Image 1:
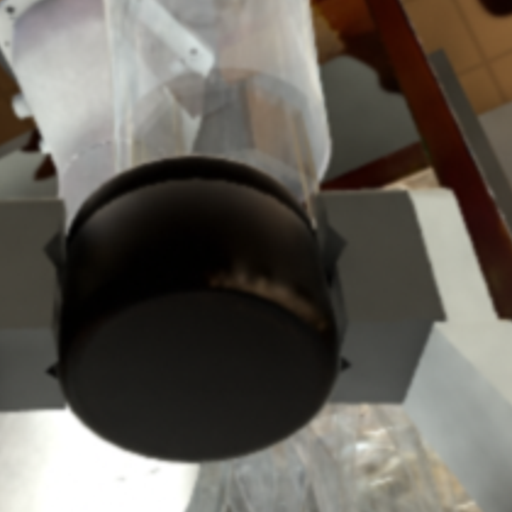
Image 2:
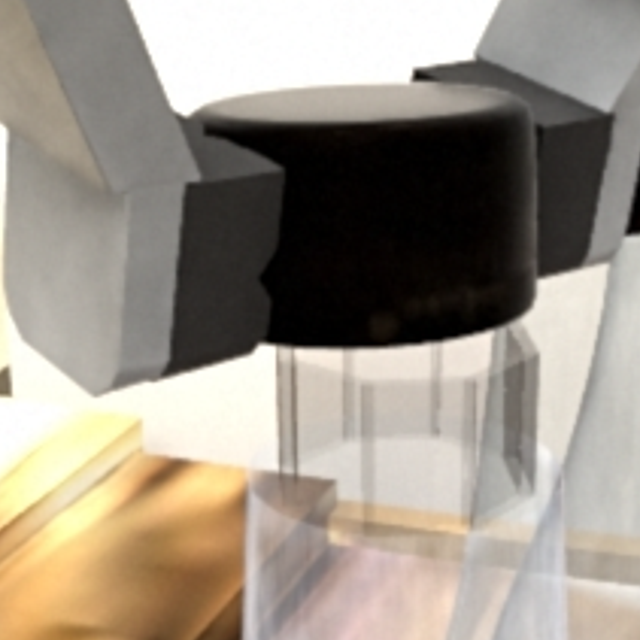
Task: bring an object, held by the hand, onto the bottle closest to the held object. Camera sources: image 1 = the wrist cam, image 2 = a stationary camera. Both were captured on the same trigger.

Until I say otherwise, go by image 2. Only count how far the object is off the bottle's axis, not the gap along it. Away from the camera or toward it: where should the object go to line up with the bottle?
Away from it

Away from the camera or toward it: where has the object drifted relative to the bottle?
Toward it

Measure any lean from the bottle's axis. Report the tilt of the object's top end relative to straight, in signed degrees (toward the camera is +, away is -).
-3°

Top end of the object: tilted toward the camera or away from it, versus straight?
Away

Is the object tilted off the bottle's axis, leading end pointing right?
Yes
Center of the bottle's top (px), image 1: (228, 223)
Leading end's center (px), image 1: (190, 254)
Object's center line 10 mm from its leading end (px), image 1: (194, 319)
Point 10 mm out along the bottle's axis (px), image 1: (235, 287)
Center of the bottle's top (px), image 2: (404, 340)
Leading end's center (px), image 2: (364, 302)
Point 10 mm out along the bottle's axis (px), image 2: (404, 232)
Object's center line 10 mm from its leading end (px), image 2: (360, 189)
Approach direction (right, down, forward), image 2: [-0.02, 0.95, 0.32]
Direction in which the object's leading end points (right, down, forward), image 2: [0.01, 0.96, 0.28]
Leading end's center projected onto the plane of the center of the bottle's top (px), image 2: (364, 353)
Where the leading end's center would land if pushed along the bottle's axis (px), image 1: (188, 225)

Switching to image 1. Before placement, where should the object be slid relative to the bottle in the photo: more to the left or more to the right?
It should be slid more to the right.

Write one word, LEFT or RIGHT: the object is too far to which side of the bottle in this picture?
LEFT
